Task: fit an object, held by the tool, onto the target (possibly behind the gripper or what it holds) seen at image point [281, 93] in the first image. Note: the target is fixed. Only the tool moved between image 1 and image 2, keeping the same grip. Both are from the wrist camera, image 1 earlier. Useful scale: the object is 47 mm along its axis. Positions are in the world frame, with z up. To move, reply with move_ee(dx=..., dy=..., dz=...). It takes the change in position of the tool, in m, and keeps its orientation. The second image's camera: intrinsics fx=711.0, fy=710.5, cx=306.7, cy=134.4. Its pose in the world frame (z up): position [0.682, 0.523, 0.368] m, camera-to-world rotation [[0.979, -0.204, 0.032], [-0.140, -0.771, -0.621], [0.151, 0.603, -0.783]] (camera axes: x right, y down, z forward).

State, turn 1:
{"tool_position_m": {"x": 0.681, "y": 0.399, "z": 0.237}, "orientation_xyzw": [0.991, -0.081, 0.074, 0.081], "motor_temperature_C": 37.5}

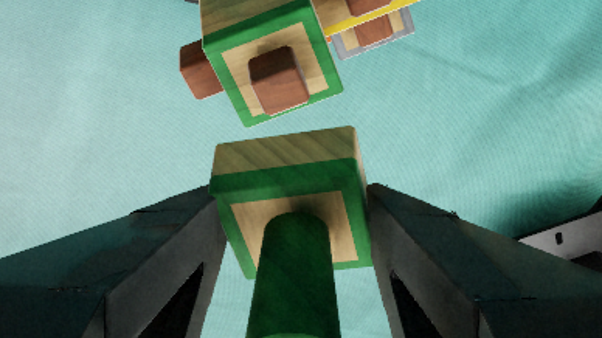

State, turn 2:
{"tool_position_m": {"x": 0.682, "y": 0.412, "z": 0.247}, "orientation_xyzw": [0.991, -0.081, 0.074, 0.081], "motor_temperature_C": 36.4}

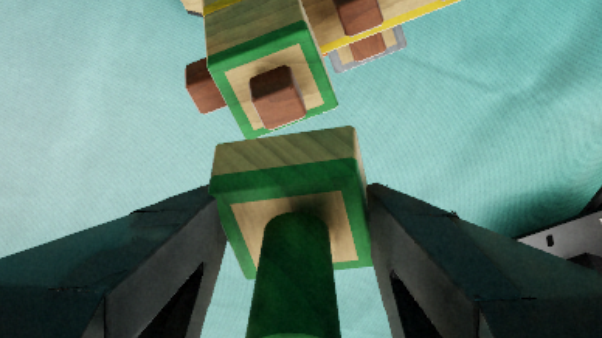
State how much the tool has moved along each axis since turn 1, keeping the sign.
{"x": 0.001, "y": 0.013, "z": 0.010}
